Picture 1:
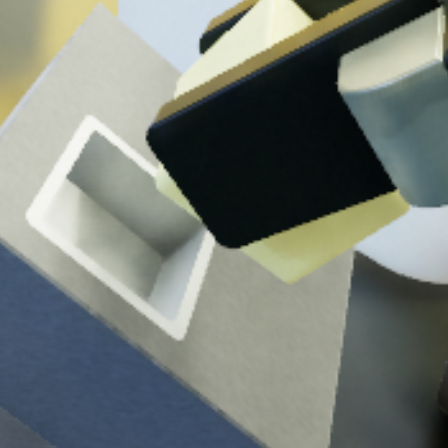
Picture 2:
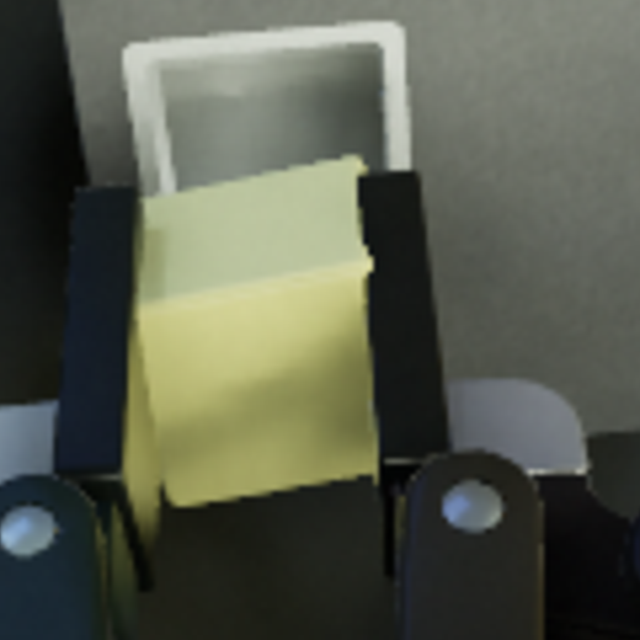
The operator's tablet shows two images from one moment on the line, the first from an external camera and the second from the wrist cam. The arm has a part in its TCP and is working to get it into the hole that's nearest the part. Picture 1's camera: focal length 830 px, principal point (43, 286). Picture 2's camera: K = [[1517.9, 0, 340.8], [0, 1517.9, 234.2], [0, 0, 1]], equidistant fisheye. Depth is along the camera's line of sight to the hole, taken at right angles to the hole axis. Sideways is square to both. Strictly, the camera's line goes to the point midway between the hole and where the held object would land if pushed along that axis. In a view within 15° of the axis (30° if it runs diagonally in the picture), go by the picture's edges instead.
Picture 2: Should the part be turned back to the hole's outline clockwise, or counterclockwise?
clockwise

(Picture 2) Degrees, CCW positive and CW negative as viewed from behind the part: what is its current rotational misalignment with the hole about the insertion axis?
8°

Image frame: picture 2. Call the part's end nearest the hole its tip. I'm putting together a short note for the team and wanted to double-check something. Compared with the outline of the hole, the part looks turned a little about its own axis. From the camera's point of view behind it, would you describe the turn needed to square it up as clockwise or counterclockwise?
Clockwise

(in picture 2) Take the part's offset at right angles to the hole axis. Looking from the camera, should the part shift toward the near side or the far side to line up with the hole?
Near side

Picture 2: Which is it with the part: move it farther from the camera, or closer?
Move it closer to the camera, 5.3 mm.

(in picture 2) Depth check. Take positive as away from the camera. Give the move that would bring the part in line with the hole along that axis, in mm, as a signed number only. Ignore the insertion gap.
-5.3
